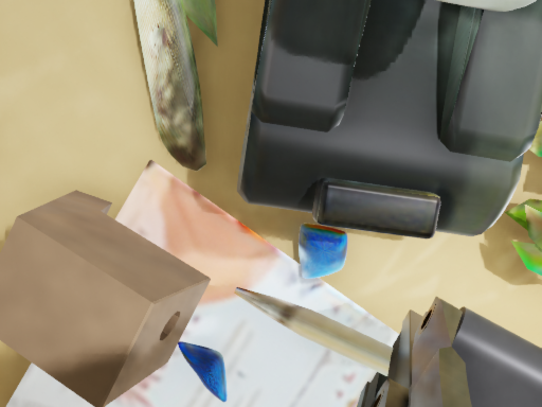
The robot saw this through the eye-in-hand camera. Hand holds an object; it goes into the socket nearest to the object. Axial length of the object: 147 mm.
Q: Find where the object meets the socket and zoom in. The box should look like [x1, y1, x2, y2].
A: [90, 167, 330, 407]
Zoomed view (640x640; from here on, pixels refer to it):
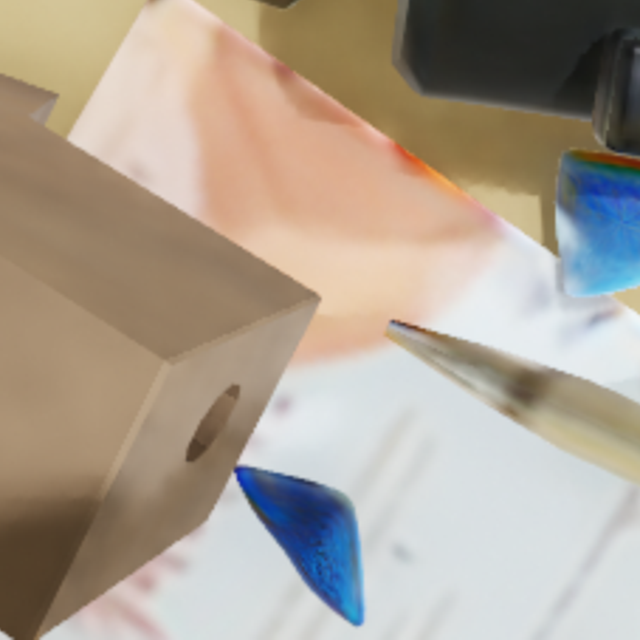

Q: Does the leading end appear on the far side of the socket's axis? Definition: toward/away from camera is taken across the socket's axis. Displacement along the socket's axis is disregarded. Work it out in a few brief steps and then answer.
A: Leading end at (387, 327), socket at (213, 423)
Gap along the axis ≈ 7.6 mm
Pushed straight in, it lands at (329, 291)
Its miss has a component of 28.0 px to the far side
Scale that way ≈ 2.25 px/mm
Offset = 28.0 / 2.25 = 12.4 mm
Final answer: Yes

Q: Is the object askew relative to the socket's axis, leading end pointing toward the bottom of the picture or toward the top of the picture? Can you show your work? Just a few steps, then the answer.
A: Leading end at (387, 327)
20 mm back along its center line: (552, 404)
If it were straight, that would be at (544, 423)
The difference has a component of 22.5 px toward the top of the picture
At about 9.37 px/mm, that's 22.5 / 9.37 = 2.4 mm
Its tail end leans asin(2.4 / 20) = 7° that way, so its leading end points toward the bottom of the picture
Final answer: Down

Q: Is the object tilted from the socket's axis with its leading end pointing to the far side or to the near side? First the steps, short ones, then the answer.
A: If it were straight, the object would be seen about 79° from end-on
It's seen about 92° from end-on
Its tail end leans 92 - 79 = 13° to the far side, so its leading end points to the near side
Final answer: Near side

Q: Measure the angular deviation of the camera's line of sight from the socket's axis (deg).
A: 76

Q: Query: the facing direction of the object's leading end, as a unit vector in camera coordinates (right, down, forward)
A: [-0.90, -0.43, -0.02]

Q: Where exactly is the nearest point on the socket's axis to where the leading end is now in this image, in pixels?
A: (276, 463)

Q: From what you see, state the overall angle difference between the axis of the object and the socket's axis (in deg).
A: 14
